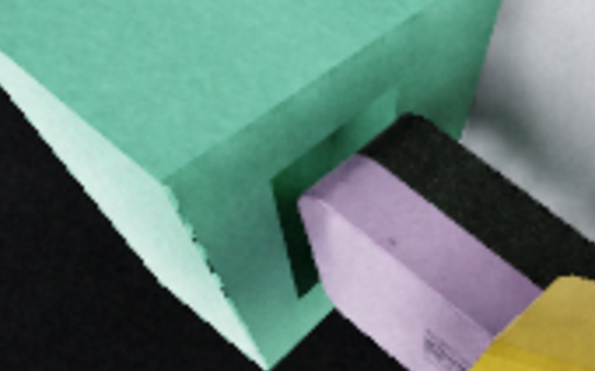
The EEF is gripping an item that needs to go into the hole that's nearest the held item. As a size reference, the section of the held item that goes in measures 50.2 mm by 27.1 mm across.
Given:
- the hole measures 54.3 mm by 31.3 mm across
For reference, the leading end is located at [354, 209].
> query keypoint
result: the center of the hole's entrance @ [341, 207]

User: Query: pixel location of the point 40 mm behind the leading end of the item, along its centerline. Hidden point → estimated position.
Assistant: [495, 320]

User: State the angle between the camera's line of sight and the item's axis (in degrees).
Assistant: 64 degrees

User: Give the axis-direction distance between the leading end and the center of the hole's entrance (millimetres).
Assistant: 2.4 mm

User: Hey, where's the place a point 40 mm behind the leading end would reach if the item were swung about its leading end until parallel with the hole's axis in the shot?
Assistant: [494, 323]

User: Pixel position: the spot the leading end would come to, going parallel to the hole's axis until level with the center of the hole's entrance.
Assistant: [346, 202]

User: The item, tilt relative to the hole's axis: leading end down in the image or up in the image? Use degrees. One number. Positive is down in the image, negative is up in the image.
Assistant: 1

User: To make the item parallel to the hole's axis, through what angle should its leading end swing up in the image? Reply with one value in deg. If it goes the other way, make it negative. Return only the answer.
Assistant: 1

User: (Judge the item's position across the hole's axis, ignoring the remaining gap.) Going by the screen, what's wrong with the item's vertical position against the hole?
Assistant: It's high

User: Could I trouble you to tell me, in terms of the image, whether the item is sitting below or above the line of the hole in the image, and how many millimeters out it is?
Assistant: Above, 1.6 mm

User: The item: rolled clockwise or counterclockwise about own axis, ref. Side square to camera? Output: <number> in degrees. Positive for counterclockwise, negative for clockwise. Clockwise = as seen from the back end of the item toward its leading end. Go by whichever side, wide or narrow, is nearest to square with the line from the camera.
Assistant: -24

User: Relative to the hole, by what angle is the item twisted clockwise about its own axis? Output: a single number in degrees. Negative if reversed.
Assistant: -1

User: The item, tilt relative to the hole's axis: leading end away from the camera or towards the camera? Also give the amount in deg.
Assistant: Away, 6 degrees

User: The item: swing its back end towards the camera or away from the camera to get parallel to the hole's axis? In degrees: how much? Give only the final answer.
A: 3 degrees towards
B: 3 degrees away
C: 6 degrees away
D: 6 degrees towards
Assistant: C
